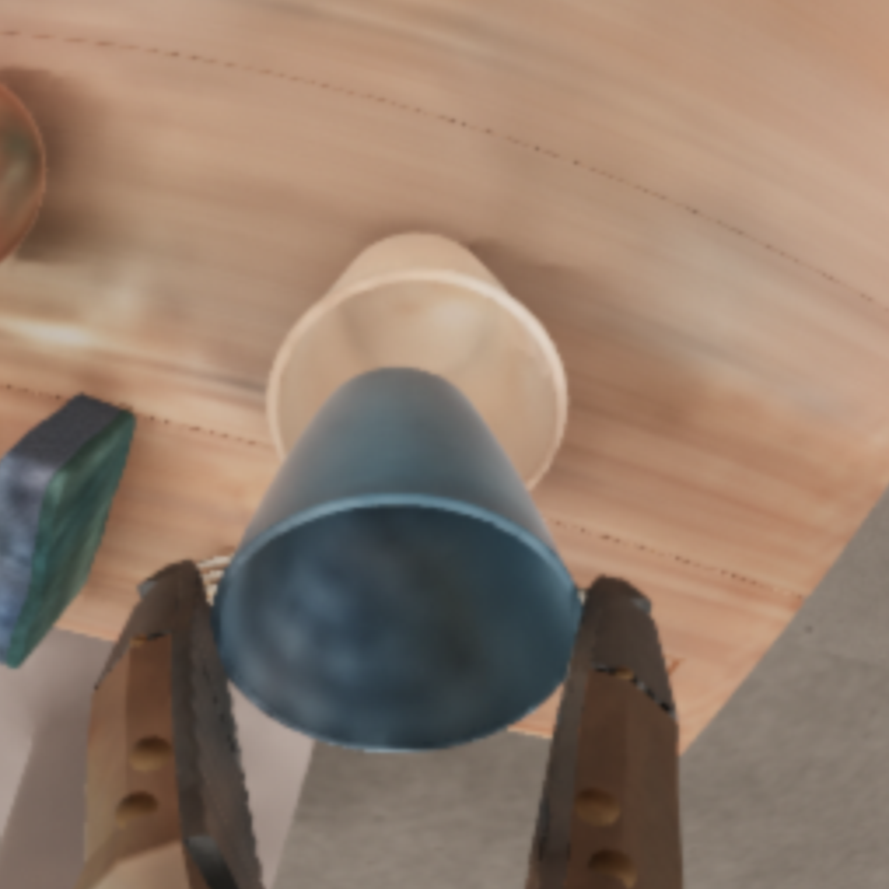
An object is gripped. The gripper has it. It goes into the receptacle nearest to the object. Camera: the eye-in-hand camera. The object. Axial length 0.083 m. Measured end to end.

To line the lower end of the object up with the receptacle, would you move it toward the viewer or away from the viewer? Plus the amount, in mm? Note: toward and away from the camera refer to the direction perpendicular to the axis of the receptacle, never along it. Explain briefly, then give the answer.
Leading end at (397, 436), receptacle at (417, 416)
Gap along the axis ≈ 3.0 mm
Pushed straight in, it lands at (398, 431)
Its miss has a component of 15.2 px away from the viewer
Scale that way ≈ 2.95 px/mm
Offset = 15.2 / 2.95 = 5.2 mm
So: Toward, 5.2 mm
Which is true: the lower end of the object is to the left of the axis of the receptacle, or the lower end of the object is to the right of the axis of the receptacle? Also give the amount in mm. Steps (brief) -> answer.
Leading end at (397, 436), receptacle at (417, 416)
Gap along the axis ≈ 3.0 mm
Pushed straight in, it lands at (398, 431)
Its miss has a component of 19.3 px to the left
Scale that way ≈ 3.4 px/mm
Offset = 19.3 / 3.4 = 5.7 mm
So: Left, 5.7 mm
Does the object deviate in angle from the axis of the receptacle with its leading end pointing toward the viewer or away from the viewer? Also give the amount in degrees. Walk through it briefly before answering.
Leading end at (397, 436)
50 mm back along its center line: (397, 547)
If it were straight, that would be at (395, 539)
The difference has a component of 8.4 px away from the viewer
At about 3.24 px/mm, that's 8.4 / 3.24 = 2.6 mm
Its back end leans asin(2.6 / 50) = 3° that way, so its leading end points toward the viewer
So: Toward, 3°
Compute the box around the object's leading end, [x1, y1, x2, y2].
[316, 364, 479, 500]
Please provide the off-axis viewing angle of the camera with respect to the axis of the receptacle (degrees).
29°
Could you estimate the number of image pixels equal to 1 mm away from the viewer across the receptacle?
3.0
